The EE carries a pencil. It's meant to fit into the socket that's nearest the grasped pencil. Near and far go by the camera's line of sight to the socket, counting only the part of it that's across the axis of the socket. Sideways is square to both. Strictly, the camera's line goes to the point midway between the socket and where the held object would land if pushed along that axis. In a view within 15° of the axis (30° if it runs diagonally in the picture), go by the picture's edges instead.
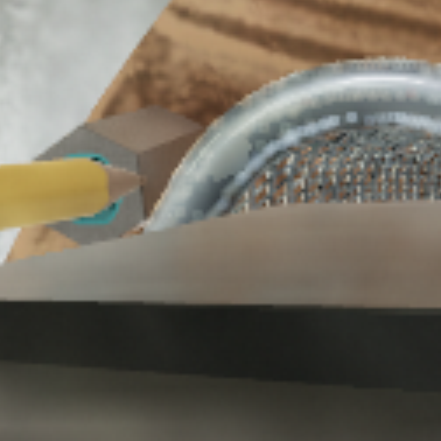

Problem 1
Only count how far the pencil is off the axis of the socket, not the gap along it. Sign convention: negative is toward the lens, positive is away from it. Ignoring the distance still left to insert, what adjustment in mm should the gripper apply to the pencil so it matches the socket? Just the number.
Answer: 8.3
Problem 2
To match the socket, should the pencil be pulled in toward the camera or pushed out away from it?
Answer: Pushed out
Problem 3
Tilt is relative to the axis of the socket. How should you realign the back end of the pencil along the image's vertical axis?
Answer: Tilt it down
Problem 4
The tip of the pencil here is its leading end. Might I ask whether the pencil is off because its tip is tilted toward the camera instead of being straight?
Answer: Yes
